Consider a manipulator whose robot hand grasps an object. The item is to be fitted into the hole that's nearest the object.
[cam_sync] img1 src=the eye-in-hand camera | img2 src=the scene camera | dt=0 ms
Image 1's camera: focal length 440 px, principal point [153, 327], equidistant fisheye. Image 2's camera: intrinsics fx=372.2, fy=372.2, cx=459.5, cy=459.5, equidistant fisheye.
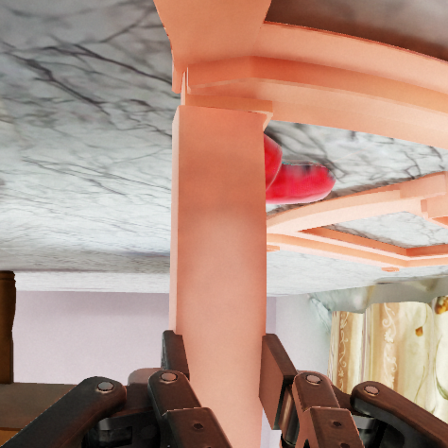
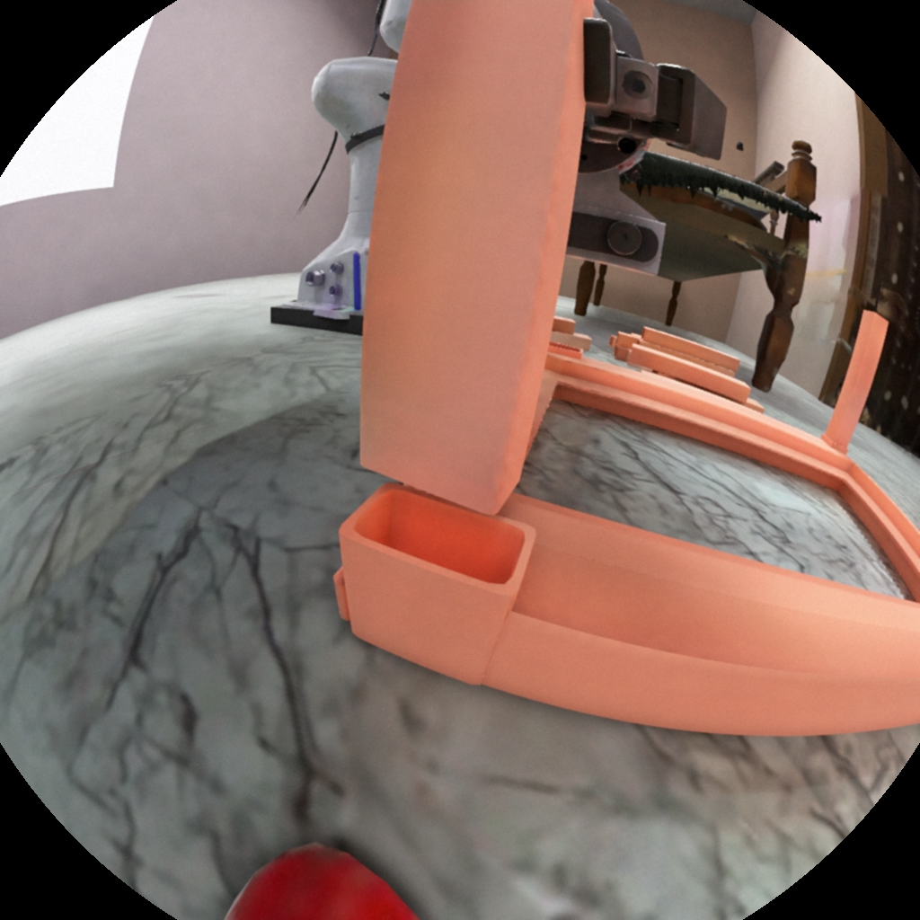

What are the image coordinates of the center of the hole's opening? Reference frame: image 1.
[225, 119]
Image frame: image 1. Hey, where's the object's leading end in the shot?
[216, 119]
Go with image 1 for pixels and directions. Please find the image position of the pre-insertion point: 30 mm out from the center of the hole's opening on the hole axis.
[227, 179]
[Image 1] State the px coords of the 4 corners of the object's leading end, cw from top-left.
[178, 104], [263, 114], [250, 132], [171, 125]
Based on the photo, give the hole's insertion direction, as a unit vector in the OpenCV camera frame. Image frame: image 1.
[0.02, -1.00, -0.02]
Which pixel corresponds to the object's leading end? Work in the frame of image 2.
[440, 470]
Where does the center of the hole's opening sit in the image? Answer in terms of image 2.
[440, 531]
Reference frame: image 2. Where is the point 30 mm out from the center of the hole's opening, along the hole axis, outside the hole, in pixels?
[455, 404]
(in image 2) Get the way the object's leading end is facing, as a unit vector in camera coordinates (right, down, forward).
[-0.12, 0.87, 0.48]
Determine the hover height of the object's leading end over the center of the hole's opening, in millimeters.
6.7 mm
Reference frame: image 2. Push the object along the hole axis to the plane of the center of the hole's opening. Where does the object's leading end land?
[438, 493]
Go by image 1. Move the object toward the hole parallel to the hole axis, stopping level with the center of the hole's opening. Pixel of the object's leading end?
[216, 105]
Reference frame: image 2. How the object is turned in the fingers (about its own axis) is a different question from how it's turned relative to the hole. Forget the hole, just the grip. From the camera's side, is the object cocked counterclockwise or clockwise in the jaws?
clockwise
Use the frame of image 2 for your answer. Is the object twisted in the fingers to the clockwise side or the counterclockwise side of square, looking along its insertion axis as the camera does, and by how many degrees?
the clockwise side, 3 degrees
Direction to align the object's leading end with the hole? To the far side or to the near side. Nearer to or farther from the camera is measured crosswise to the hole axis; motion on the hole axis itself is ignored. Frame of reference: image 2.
near side
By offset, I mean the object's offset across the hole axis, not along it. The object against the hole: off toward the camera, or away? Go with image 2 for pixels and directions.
away
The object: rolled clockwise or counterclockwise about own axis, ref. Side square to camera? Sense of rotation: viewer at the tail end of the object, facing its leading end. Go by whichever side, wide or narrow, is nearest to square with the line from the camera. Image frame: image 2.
clockwise
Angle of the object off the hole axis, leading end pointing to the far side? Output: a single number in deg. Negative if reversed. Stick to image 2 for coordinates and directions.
-1
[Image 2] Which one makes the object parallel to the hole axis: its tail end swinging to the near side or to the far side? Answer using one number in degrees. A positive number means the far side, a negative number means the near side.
-1
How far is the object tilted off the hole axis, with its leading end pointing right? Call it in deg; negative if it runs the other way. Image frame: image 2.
0
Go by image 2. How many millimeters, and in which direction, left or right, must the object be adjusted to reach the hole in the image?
1.6 mm, right
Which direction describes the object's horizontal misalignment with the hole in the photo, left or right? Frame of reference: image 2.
Left
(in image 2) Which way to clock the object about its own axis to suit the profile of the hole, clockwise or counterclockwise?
counterclockwise
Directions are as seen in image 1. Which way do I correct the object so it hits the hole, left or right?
right
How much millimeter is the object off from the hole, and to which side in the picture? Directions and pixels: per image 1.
4.1 mm to the left
